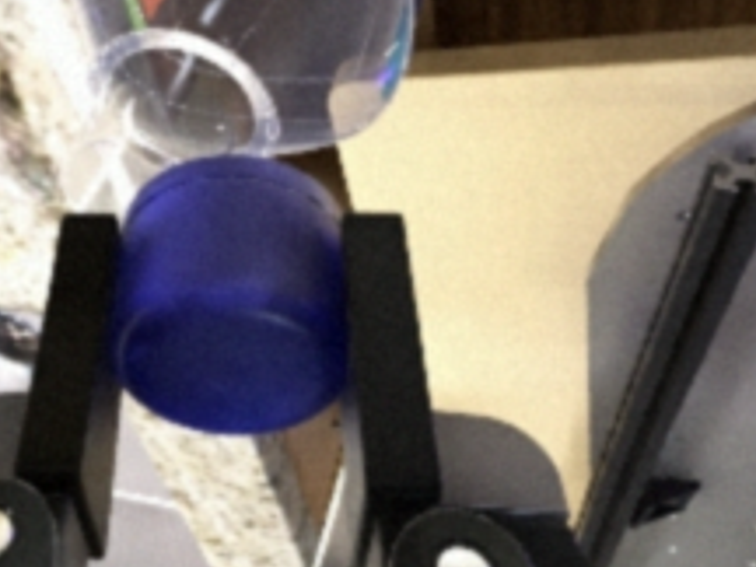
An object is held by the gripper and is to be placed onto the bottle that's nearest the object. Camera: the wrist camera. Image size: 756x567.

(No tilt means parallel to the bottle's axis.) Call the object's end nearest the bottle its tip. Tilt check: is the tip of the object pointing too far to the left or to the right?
left
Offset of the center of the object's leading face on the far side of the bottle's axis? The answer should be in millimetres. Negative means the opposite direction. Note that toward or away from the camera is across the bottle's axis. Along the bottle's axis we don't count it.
-6.2
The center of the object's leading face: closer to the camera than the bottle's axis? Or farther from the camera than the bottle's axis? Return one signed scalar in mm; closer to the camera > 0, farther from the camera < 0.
6.2
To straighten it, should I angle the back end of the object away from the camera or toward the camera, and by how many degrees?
Away from the camera, 8 degrees
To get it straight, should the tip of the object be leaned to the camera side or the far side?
Lean it 8° to the camera side.
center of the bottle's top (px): [137, 196]
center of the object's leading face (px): [233, 237]
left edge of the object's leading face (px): [126, 209]
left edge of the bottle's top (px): [59, 162]
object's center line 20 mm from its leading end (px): [230, 355]
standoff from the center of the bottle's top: 4.8 mm
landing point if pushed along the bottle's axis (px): [242, 212]
